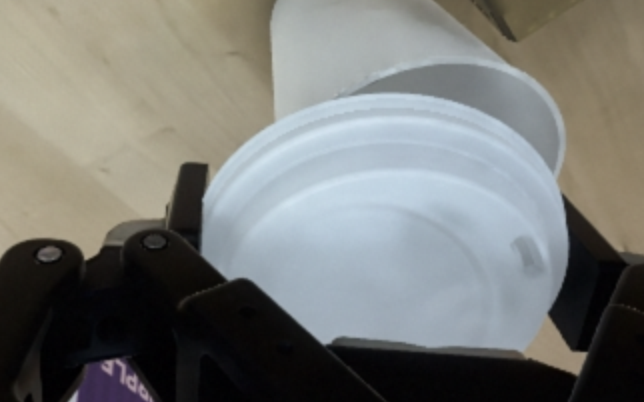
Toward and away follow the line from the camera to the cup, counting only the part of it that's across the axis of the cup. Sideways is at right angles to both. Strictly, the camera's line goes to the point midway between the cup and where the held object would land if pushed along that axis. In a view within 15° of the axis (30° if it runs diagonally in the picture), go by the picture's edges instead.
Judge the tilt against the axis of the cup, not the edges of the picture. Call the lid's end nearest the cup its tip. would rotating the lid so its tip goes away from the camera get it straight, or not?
no
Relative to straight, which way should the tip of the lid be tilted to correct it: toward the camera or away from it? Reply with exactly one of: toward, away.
toward
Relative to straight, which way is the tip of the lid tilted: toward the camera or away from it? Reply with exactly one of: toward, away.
away
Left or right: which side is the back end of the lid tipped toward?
Left
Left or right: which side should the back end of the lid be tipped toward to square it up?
Right
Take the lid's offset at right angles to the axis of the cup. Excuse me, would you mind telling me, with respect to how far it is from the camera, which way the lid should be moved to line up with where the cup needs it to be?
Farther from the camera
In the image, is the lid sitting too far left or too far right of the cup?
Left
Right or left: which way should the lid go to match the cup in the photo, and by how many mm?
Right, 16.6 mm
